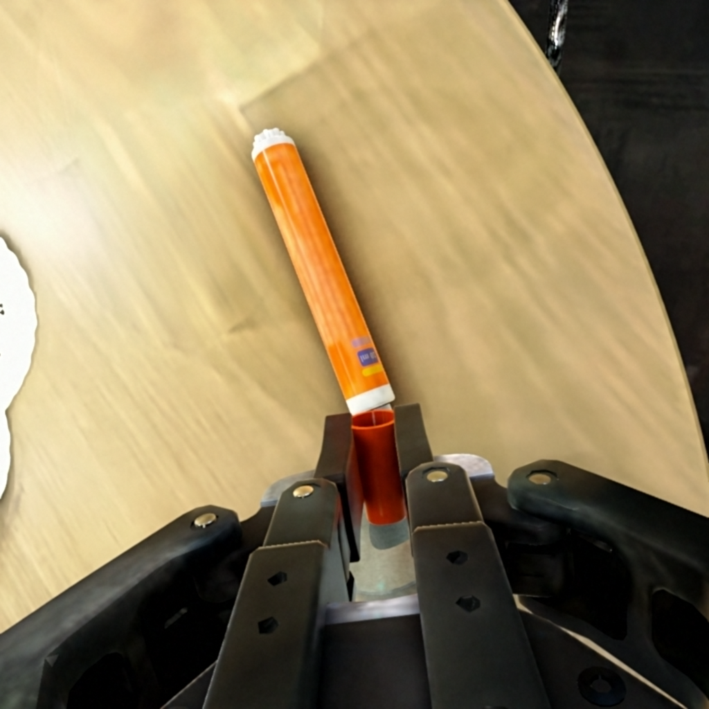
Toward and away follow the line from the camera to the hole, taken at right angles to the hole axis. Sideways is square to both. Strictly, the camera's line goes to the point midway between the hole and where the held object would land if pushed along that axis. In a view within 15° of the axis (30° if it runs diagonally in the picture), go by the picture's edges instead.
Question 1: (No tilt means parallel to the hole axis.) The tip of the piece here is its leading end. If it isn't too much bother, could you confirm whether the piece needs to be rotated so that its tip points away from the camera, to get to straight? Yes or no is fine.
Yes
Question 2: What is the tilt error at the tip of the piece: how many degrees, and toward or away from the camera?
10.6° toward the camera
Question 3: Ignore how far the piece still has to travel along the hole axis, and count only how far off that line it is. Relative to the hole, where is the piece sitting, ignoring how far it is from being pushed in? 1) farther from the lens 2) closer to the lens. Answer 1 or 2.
2
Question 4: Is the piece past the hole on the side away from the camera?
No
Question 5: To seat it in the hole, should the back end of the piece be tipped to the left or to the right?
left
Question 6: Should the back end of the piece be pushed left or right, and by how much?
Left, 24.9°
